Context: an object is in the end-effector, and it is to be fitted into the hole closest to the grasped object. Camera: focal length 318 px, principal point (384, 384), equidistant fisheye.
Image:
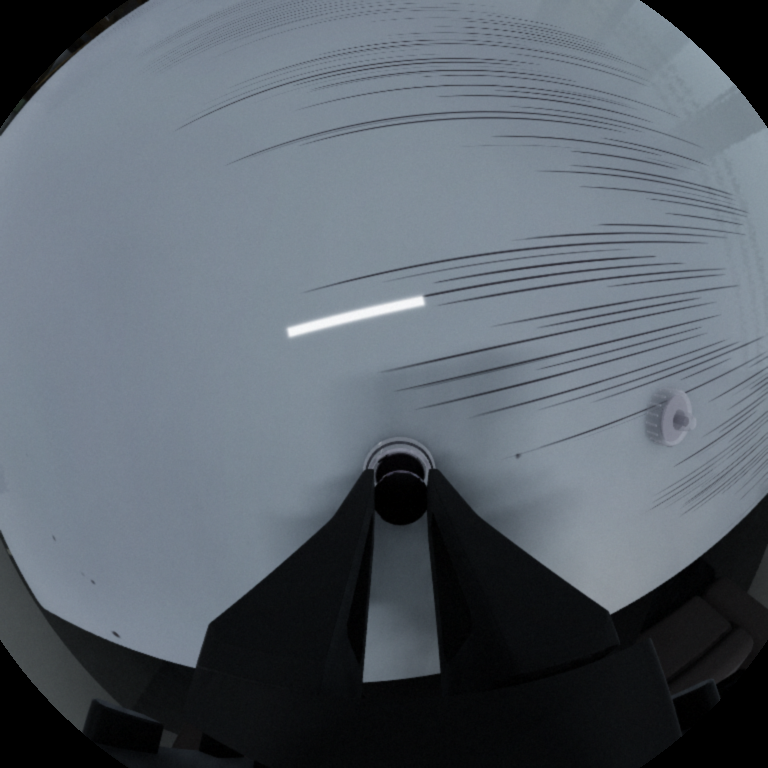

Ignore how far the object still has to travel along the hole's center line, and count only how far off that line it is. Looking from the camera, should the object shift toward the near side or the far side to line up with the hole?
Near side
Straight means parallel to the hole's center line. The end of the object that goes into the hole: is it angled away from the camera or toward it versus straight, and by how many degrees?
Away from the camera, 12°
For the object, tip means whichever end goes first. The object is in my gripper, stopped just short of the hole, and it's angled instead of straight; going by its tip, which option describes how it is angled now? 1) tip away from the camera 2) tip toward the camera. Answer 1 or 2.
1
